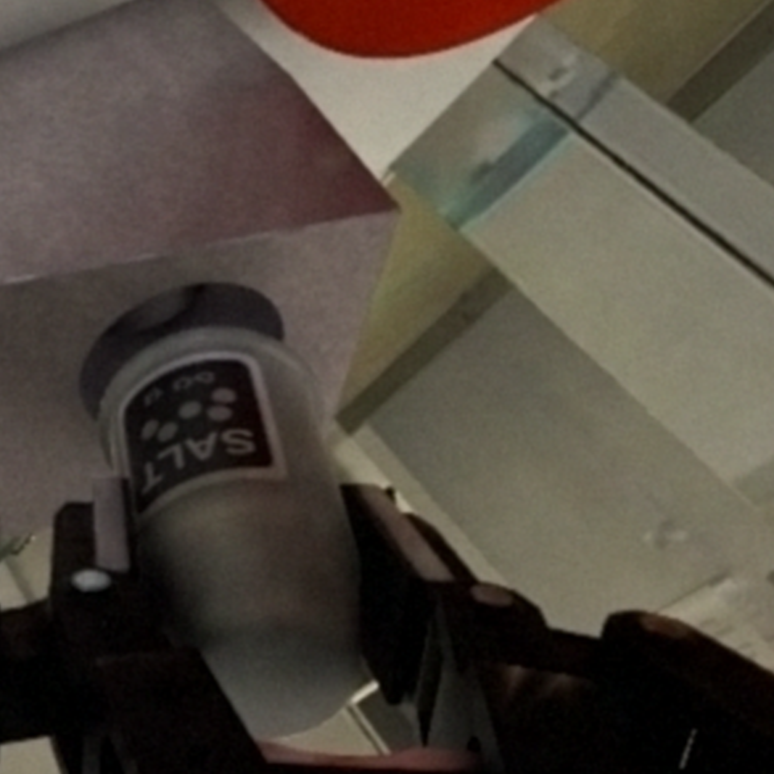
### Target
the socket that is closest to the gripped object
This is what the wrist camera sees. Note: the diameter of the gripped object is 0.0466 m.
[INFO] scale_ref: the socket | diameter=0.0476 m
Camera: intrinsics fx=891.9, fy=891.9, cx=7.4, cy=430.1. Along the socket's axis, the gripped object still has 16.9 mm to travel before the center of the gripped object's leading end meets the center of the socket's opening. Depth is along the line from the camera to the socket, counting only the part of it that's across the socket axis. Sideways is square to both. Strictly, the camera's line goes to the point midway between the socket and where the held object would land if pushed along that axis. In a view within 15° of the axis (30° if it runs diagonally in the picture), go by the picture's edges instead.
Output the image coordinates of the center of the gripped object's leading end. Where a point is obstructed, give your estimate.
(207, 419)
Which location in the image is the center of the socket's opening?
(181, 366)
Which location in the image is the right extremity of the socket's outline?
(282, 319)
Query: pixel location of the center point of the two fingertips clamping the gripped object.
(224, 524)
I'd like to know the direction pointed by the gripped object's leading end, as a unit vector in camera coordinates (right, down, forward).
[0.06, -0.58, 0.81]
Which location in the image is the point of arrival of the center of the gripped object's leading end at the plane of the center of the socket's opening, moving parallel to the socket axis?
(182, 364)
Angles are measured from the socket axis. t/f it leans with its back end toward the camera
true
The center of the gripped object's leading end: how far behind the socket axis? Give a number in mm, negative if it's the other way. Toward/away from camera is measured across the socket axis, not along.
-0.4
